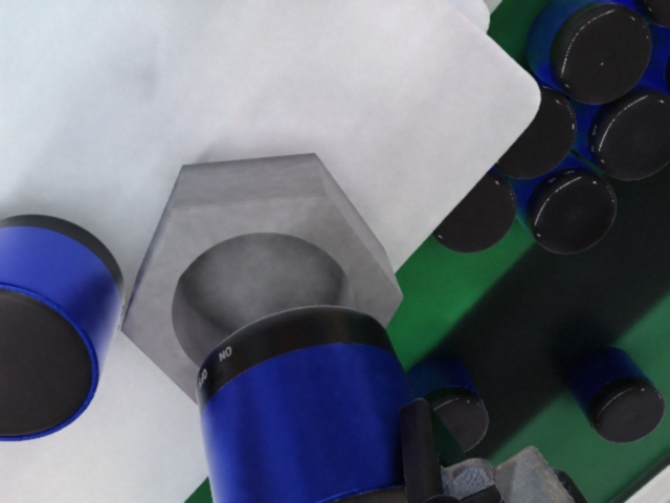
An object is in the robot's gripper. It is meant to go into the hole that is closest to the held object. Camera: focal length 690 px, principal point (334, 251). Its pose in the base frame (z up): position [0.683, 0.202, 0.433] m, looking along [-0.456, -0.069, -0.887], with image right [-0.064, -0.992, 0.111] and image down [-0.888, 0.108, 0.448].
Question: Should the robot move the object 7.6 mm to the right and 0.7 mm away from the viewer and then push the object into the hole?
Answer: Not yet. That move goes the wrong way. Tilt the object's rear end 9.9 degrees to the left and 23.9 degrees toward the viewer, pivoting on its leading end. Move the object 7.6 mm to the left and 0.7 mm away from the viewer. Then push it straight in.

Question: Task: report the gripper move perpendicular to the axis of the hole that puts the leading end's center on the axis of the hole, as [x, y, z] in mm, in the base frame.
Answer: [-0.3, 7.6, 0.0]

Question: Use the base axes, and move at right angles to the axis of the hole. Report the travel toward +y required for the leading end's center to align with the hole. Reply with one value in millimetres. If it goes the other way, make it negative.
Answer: 7.6

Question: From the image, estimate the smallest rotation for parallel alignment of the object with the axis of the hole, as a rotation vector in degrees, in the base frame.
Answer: [-9, 24, 0]

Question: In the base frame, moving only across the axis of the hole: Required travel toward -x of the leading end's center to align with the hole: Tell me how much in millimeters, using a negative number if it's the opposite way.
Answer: 0.3

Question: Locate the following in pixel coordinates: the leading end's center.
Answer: (291, 356)

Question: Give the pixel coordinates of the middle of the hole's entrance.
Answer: (264, 314)

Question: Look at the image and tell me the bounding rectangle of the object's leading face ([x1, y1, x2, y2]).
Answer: [201, 301, 376, 403]

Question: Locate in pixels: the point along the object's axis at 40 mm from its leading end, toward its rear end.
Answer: (327, 484)

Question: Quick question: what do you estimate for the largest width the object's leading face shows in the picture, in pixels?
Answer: 182 px

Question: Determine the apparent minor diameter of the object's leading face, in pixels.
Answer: 91 px

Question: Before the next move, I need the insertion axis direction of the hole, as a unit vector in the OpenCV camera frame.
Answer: [-0.11, -0.45, 0.89]

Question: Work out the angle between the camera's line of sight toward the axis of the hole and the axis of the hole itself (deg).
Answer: 31.8 degrees

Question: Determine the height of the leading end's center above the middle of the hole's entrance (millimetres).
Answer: 25.5 mm

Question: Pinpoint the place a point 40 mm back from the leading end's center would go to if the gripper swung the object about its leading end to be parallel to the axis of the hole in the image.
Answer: (300, 451)

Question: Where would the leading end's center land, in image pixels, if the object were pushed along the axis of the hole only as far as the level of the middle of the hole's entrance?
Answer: (287, 311)
